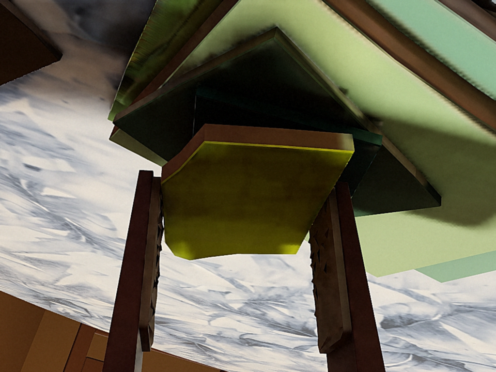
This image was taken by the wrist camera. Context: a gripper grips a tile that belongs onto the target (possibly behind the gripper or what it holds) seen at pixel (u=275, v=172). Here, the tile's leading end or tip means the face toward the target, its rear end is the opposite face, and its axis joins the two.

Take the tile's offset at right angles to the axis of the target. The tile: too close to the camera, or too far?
Too close

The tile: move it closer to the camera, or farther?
Farther

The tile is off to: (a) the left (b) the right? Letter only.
a

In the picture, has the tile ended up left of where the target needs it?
Yes

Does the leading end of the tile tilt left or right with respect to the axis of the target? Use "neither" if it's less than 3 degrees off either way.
left

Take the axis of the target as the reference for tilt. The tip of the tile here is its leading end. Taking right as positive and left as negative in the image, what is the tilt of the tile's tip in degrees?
-13°

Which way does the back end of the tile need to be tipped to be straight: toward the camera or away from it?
The back end needs to be tipped away from the camera.
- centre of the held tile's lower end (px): [240, 200]
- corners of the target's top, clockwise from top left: [193, 94], [395, 146], [334, 228], [189, 191]
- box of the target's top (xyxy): [189, 94, 395, 228]
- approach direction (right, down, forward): [0.22, -0.87, 0.45]
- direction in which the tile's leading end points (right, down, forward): [-0.02, -0.87, 0.50]

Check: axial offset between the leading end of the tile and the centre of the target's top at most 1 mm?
no
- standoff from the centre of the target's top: 12 mm
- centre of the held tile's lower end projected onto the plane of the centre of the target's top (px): [249, 163]
